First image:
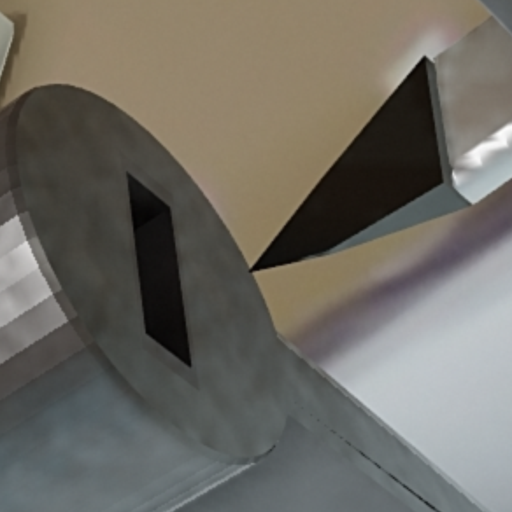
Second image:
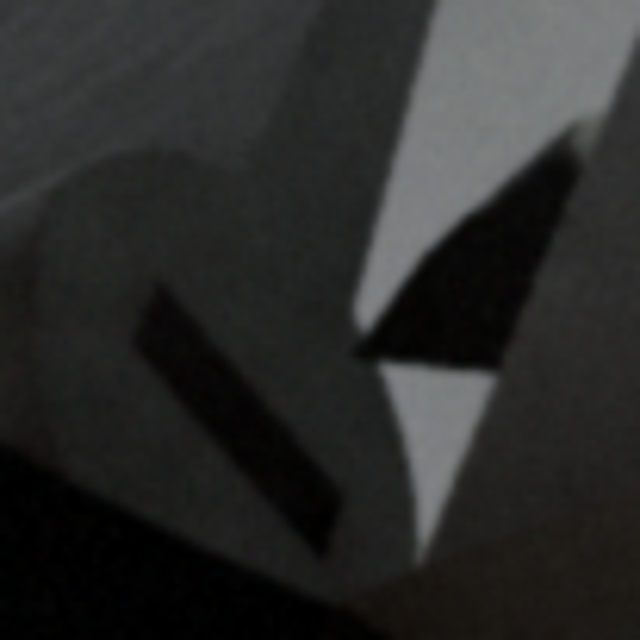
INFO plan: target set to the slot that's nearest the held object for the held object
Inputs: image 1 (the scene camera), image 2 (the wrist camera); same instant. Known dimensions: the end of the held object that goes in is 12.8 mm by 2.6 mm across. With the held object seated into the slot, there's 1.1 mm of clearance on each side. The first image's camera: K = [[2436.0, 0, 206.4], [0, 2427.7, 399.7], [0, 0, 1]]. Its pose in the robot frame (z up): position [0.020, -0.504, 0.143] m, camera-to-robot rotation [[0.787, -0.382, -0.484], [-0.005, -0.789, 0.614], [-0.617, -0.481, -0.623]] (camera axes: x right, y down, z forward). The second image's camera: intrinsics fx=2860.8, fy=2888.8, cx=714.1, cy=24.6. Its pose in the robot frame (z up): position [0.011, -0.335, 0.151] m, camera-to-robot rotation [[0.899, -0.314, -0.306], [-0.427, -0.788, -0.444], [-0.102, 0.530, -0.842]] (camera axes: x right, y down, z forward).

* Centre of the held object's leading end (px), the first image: (247, 273)
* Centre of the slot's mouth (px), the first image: (158, 267)
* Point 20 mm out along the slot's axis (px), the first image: (407, 110)
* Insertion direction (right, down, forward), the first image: [-0.78, 0.47, 0.41]
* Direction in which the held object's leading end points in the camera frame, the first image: [-0.72, 0.51, 0.47]
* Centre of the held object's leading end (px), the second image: (348, 358)
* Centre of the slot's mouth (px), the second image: (241, 423)
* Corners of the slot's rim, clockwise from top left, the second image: (157, 279), (343, 496), (323, 564), (131, 344)
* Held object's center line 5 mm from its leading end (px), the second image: (431, 326)
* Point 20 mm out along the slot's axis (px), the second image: (594, 263)
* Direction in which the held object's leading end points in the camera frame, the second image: [-0.83, 0.35, 0.43]
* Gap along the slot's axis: 5 mm
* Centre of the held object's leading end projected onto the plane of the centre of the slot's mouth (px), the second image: (273, 393)
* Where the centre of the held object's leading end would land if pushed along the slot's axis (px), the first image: (192, 307)
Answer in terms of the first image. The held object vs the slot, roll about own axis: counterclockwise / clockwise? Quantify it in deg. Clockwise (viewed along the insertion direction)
Clockwise, 6°
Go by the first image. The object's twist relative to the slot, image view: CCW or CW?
CW
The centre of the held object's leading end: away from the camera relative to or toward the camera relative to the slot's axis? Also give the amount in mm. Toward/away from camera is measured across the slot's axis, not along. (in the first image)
Away, 1 mm
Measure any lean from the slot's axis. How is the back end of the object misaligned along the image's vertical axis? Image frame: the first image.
Tilted up
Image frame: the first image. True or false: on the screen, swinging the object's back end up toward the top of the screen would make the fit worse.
True
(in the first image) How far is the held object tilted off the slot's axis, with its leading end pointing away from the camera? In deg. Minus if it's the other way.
+4
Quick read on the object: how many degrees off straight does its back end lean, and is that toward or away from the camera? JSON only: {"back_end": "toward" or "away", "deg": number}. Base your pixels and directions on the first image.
{"back_end": "toward", "deg": 4}
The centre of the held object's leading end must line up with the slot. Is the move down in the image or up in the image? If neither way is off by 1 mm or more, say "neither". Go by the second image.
neither
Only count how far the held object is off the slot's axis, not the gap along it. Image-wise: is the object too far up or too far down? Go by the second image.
Too far up
